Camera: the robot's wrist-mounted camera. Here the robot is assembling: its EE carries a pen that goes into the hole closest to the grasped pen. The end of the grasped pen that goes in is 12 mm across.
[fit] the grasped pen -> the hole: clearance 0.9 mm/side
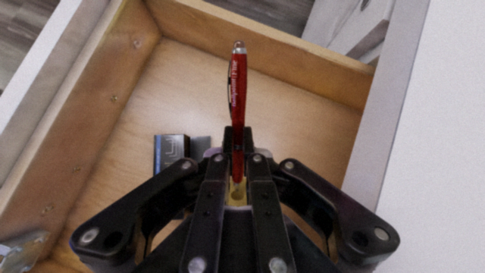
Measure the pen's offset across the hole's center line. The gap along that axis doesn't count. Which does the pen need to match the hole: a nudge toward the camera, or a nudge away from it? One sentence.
It needs a nudge toward the camera.
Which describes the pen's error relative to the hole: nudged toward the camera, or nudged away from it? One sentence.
It's nudged away from the camera.
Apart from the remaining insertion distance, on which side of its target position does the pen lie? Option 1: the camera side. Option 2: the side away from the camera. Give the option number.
2
